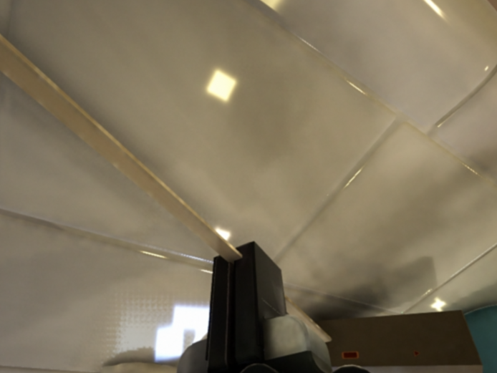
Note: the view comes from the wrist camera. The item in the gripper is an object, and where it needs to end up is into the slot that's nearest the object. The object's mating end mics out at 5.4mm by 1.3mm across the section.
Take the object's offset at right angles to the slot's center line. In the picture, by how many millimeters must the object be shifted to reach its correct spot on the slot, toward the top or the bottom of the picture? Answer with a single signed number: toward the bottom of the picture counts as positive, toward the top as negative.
+5.1 mm
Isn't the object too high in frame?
Yes
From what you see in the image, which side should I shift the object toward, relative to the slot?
The right
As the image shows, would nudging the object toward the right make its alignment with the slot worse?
No
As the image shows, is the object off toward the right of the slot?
No
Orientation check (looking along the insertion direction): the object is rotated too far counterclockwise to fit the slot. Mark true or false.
True
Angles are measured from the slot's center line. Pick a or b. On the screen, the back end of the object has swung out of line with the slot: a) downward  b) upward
a
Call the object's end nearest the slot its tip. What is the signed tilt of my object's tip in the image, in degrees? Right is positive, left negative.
3°
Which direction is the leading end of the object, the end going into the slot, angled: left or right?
right
